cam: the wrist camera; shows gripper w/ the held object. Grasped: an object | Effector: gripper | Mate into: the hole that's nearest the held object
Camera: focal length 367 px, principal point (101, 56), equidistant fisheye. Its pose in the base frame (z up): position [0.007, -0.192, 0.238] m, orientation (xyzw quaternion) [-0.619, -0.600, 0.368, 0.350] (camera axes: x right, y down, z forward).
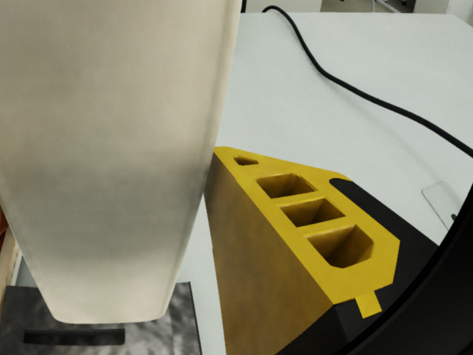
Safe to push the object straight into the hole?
Not yet. Swing the object's tail end 3° farther from the camera, pivoting on its lower end. Move the object 21.1 mm left and 2.2 mm closer to the camera. Then slide it straight in.

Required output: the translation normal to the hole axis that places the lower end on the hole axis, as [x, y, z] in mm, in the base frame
[6.0, -20.4, 0.0]

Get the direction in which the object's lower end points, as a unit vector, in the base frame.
[-0.06, 0.00, -1.00]

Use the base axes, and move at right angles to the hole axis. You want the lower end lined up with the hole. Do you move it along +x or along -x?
+x

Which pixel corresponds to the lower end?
(109, 317)

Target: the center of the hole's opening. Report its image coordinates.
(71, 337)

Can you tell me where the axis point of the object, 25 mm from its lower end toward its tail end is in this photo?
(107, 302)

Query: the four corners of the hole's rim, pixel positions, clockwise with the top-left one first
(20, 326), (124, 328), (125, 344), (18, 342)

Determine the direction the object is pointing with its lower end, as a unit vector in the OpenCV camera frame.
[0.04, 0.84, 0.54]

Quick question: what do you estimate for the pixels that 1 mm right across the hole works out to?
1.9

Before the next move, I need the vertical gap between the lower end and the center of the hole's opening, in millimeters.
16.6

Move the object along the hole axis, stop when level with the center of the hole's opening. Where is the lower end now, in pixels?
(109, 327)

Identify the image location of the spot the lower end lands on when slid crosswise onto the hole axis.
(68, 328)

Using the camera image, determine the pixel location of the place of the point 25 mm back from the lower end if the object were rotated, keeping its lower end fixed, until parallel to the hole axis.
(108, 299)
